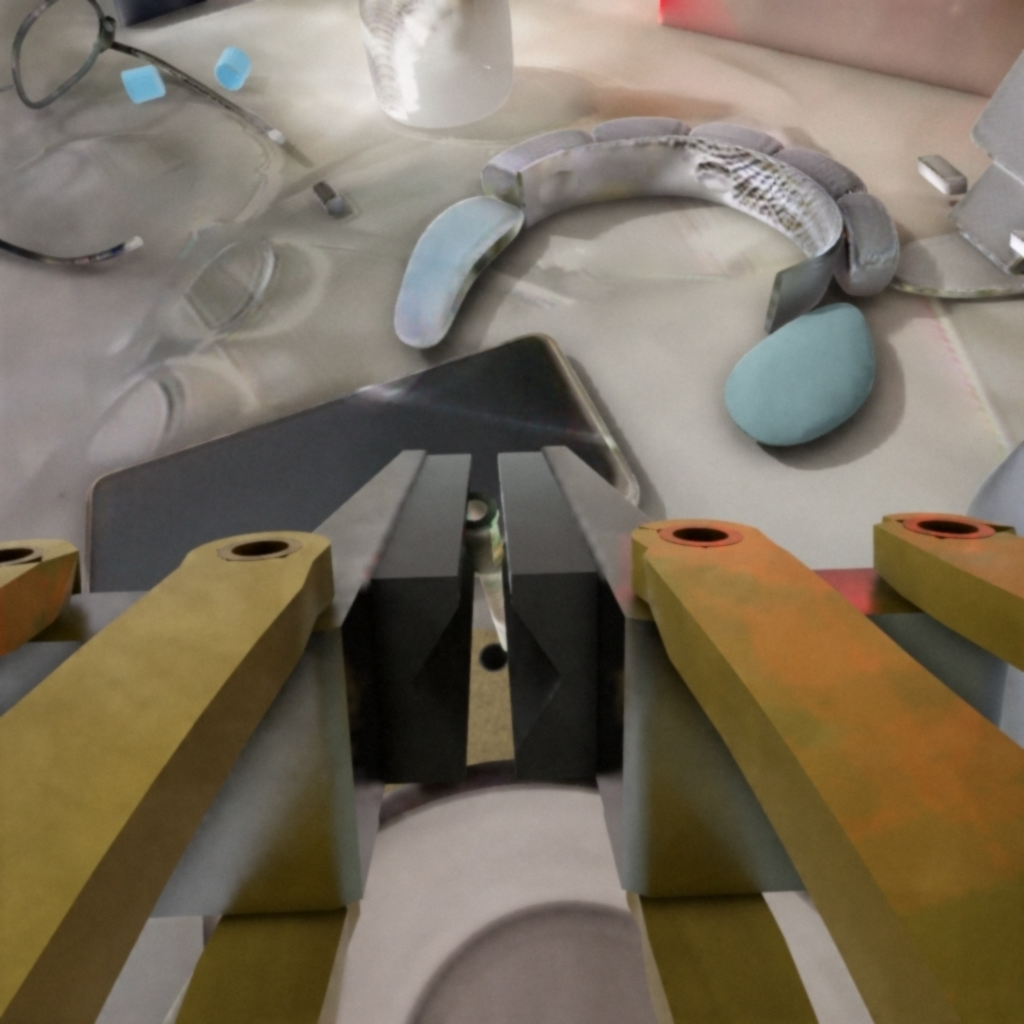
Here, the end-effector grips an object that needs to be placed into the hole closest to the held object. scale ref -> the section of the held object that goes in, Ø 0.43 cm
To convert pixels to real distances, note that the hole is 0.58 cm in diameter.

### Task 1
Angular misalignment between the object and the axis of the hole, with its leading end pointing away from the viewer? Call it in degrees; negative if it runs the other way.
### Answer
-1.8

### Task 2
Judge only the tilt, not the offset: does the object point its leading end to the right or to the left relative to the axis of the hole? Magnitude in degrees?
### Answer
1.1° left

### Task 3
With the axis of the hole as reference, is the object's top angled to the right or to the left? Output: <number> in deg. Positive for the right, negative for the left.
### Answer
1.1

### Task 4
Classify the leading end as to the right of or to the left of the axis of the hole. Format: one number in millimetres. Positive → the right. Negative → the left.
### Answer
3.9

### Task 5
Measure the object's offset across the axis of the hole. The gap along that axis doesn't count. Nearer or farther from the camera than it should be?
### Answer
nearer

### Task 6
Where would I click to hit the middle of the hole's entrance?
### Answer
(494, 657)

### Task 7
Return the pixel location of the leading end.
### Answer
(509, 645)

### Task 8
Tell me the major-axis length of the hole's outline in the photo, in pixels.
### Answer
27

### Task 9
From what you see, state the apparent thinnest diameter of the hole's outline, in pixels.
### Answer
25

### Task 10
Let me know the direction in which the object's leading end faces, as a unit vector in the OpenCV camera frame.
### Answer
[0.10, 0.58, 0.81]

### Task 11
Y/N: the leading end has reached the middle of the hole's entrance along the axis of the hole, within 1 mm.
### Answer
no

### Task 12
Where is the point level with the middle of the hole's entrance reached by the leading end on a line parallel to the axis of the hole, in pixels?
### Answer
(514, 662)

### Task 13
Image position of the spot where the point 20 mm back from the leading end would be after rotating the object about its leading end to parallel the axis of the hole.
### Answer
(497, 602)
